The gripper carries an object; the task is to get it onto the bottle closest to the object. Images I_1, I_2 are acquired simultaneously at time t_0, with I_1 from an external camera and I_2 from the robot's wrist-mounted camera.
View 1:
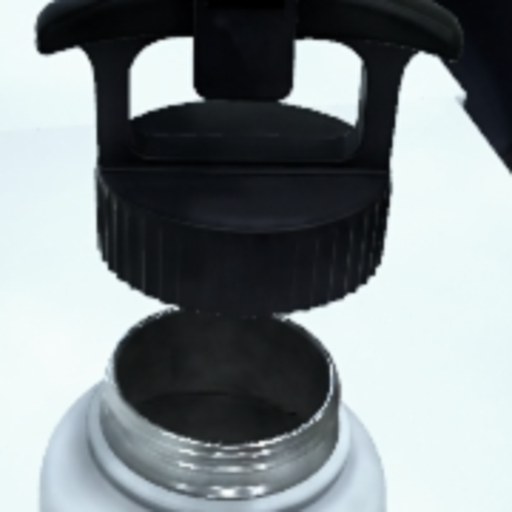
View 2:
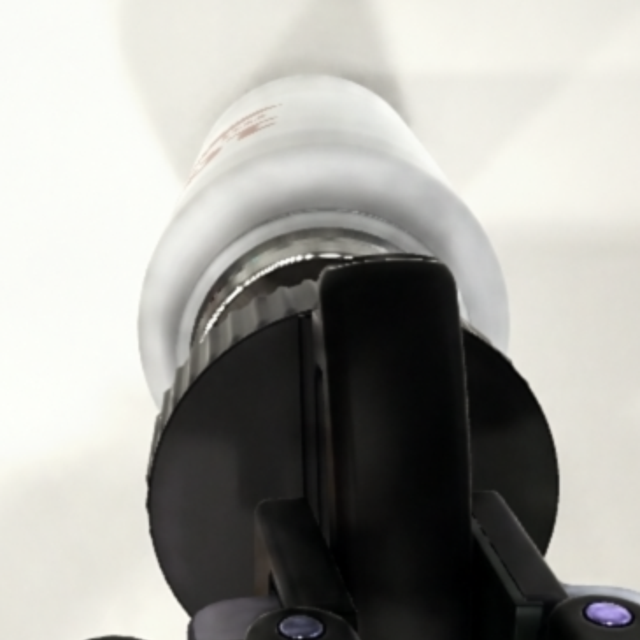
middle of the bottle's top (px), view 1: (224, 369)
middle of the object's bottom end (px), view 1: (240, 243)
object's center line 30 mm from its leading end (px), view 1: (245, 129)
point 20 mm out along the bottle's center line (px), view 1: (230, 305)
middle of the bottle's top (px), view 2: (326, 383)
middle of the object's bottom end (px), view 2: (335, 457)
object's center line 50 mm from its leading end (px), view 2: (383, 582)
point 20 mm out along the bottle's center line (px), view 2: (329, 416)
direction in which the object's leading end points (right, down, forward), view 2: [-0.01, -0.31, 0.95]
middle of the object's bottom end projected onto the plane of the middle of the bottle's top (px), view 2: (328, 388)
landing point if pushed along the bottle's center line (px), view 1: (229, 368)
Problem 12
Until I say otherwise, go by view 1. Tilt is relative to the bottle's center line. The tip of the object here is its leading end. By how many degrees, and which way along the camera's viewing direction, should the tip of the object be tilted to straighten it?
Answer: 5.5° away from the camera
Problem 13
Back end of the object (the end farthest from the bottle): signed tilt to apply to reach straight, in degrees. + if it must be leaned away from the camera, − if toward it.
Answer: -5.5°
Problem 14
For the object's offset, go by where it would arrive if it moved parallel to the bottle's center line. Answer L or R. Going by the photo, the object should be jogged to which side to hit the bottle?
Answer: L
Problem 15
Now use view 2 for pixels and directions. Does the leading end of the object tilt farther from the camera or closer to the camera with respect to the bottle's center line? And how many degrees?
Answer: farther, 1.4 deg
